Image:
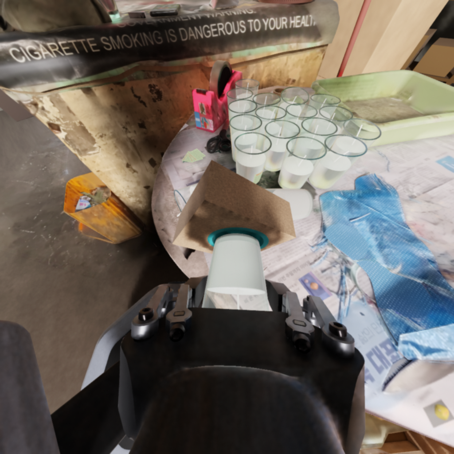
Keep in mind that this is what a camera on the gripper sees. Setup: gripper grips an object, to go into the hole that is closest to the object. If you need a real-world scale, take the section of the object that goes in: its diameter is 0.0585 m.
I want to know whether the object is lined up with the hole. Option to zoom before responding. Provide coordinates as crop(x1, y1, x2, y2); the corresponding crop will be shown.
crop(190, 200, 300, 310)
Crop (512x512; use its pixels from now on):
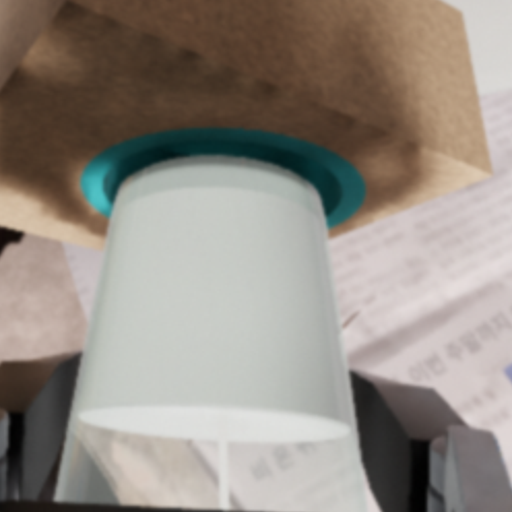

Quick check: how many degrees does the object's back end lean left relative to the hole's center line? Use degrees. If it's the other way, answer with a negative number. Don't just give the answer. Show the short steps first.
Leading end at [217, 199]
50 mm back along its center line: [212, 401]
If it were straight, that would be at [211, 401]
The difference has a component of 0.5 px right
At about 4.42 px/mm, that's 0.5 / 4.42 = 0.1 mm
Its back end leans asin(0.1 / 50) = 0° that way
Answer: 0
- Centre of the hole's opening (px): [220, 196]
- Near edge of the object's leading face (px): [219, 151]
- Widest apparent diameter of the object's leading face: 202 px
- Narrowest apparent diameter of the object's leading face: 83 px
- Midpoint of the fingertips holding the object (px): [211, 367]
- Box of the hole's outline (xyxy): [102, 140, 342, 238]
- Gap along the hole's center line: 1.8 mm
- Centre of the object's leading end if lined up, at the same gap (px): [220, 203]
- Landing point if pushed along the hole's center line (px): [218, 192]
